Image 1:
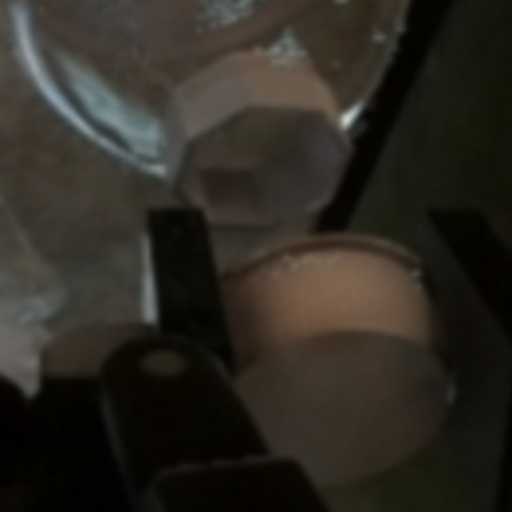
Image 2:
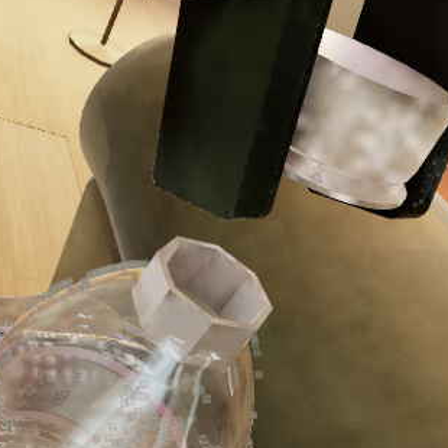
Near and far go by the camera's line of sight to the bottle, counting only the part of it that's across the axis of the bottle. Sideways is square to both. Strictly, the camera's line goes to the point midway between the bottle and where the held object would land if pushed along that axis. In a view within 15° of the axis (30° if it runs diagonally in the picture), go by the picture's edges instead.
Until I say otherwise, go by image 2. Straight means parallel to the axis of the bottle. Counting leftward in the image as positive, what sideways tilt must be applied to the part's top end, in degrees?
-6°

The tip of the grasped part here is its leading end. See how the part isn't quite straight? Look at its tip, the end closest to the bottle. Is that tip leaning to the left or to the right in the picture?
Right

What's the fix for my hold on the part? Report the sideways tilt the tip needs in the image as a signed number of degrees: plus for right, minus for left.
-6°
